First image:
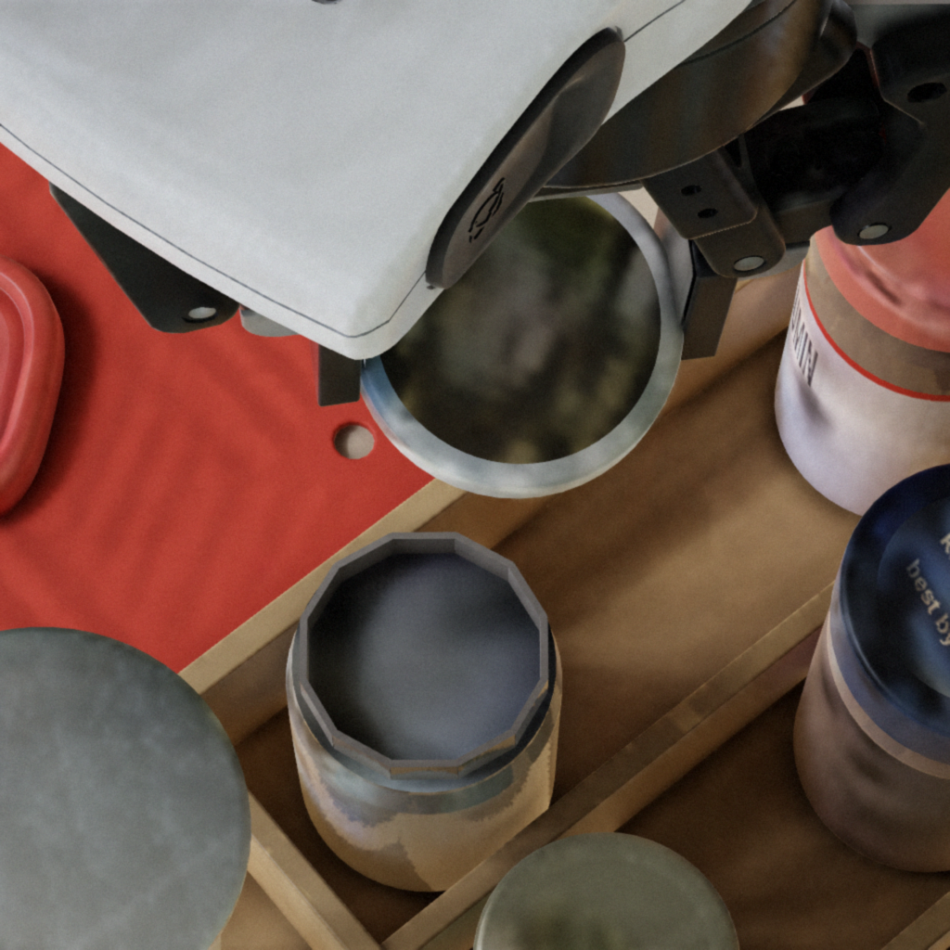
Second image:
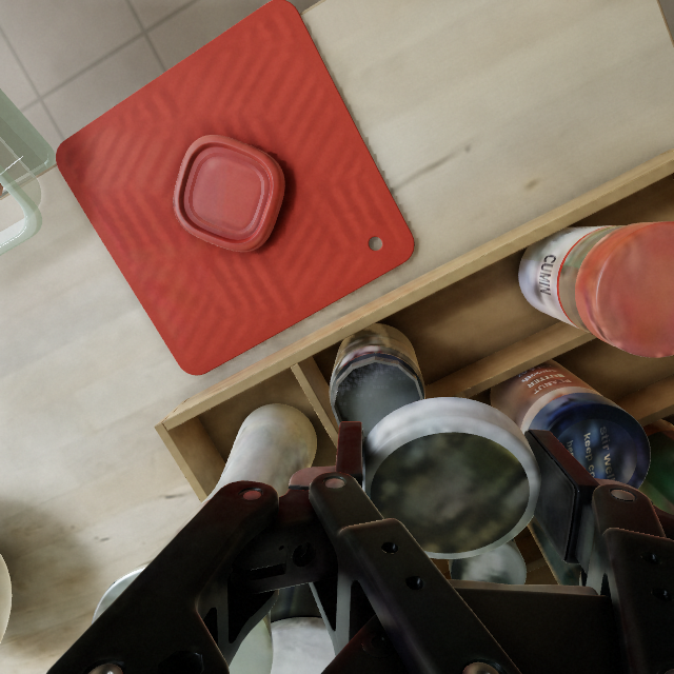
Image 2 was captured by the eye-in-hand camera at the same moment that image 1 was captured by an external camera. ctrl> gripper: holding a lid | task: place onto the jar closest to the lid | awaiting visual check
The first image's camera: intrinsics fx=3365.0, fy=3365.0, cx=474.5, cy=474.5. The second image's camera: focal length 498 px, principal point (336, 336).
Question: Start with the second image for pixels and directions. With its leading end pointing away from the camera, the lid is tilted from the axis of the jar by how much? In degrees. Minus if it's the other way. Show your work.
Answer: If it were straight, the lid would be seen about 27° from end-on
It's seen about 41° from end-on
Its rear end leans 41 - 27 = 14° farther from the camera, so its leading end points closer to the camera
=> -14

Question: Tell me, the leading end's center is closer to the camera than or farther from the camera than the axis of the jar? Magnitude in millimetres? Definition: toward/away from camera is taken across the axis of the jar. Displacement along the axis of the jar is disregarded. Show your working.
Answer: The second image: leading end at (442, 469), jar at (377, 404)
The first image: leading end at (512, 333), jar at (423, 648)
Let g be the gap along the axis, d the offset away from the second image's camera, and s the offset to the right in the second image
s ≈ 21.7 mm
In the second image it looks 20.6 mm out along the axis: 0.33 g + 0.94 d - 0.12 s = 20.6
In the first image it looks 50.8 mm out along the axis: 0.33 g - 0.9 d + 0.29 s = 50.8
Solving: g = 103.3 mm, d = -11.6 mm
=> Closer, 11.6 mm

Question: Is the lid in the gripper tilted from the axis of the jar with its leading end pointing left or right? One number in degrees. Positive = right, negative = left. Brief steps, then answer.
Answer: Leading end at (442, 469)
10 mm back along its center line: (447, 491)
If it were straight, that would be at (447, 484)
The difference has a component of 1.3 px left
At about 3.41 px/mm, that's 1.3 / 3.41 = 0.4 mm
Its rear end leans asin(0.4 / 10) = 2° that way, so its leading end points right
=> +2
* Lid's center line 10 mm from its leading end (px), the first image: (516, 322)
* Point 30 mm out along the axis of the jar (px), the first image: (420, 593)
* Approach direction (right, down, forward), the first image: [0.00, 0.38, 0.92]
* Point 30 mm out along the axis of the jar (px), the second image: (377, 426)
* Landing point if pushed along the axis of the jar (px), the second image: (415, 378)
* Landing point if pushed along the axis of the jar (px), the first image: (507, 557)
